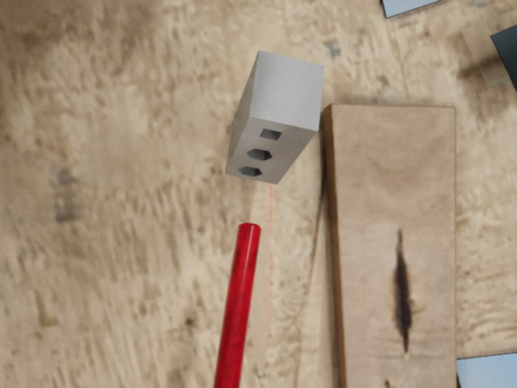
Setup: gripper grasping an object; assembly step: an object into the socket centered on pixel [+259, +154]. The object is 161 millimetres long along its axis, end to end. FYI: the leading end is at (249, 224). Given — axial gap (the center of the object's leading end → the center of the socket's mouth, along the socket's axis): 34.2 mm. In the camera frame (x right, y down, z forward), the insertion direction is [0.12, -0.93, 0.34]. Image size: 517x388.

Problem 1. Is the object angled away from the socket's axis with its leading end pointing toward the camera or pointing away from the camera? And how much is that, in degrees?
Toward, 6°

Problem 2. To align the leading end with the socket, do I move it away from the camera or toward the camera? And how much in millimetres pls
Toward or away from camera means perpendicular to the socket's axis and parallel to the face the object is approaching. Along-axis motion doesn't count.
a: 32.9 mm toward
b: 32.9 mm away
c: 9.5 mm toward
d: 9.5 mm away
d

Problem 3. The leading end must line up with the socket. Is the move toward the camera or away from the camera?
Away
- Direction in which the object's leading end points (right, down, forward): [0.14, -0.96, 0.24]
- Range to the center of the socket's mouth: 20.4 cm
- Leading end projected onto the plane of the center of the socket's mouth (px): (260, 145)
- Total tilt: 6°
